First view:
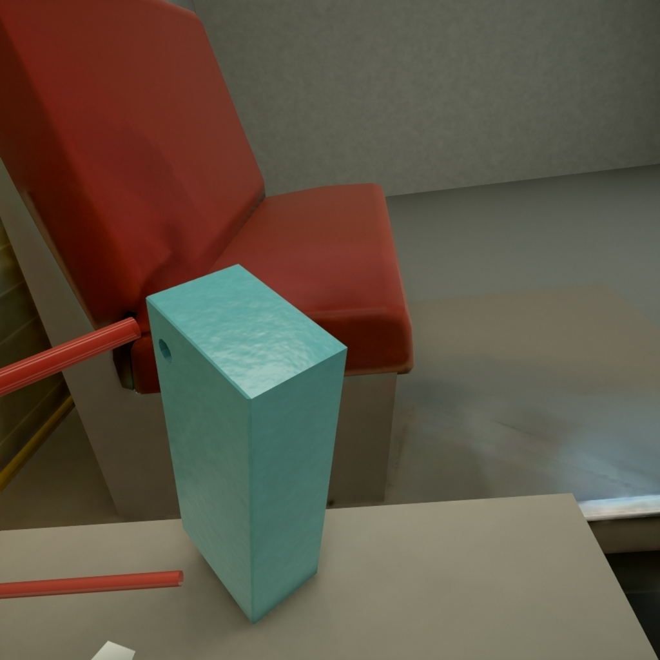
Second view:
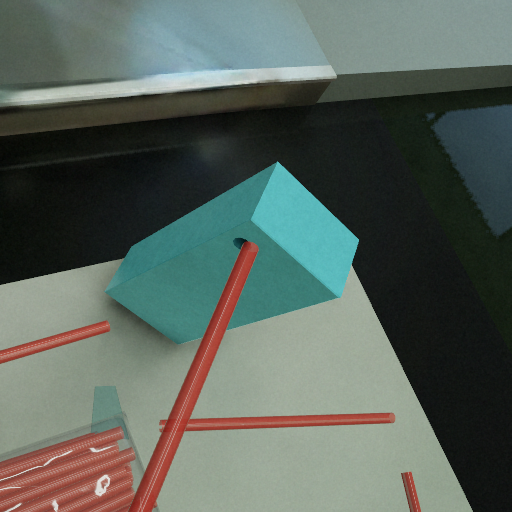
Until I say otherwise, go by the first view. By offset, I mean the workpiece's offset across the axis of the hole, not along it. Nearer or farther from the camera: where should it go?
farther
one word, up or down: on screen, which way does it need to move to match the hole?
down
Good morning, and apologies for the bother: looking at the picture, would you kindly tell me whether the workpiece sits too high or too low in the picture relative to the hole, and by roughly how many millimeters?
Too high, by 8.3 mm
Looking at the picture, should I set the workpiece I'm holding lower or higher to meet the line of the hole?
lower
